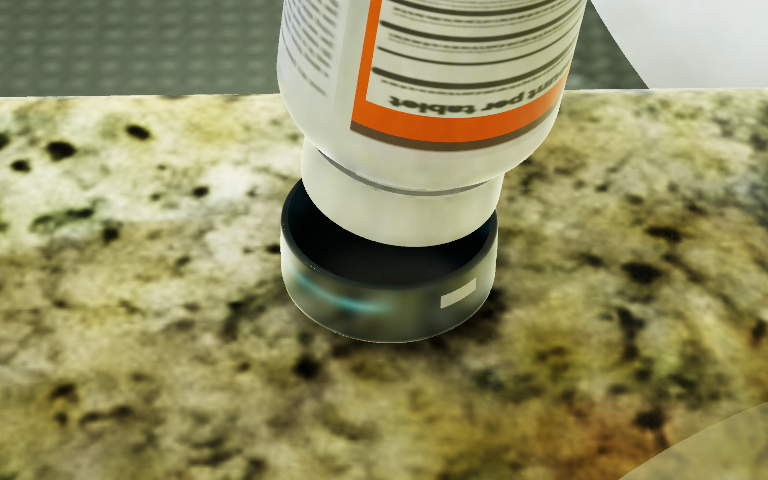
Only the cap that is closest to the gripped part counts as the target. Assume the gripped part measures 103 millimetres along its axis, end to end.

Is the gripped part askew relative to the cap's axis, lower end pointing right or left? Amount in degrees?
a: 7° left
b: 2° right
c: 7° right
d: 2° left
a
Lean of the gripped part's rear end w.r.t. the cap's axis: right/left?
right
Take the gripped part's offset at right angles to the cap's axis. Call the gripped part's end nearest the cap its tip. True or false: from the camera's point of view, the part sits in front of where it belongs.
False
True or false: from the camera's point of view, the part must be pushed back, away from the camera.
False
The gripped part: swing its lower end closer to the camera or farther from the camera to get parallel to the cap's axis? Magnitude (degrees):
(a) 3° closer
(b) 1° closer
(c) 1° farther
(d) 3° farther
a
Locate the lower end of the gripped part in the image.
(400, 175)
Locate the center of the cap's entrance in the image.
(389, 216)
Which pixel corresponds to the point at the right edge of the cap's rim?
(491, 219)
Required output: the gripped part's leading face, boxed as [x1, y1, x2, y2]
[300, 108, 500, 246]
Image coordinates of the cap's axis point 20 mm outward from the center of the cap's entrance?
(391, 130)
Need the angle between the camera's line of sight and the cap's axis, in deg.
49°
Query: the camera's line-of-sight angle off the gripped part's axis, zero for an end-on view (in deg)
48°
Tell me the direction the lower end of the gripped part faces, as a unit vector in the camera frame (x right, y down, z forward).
[-0.13, 0.71, 0.70]
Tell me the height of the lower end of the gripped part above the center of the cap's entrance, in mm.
5.3 mm
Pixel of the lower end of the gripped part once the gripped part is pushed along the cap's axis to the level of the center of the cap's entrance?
(400, 197)
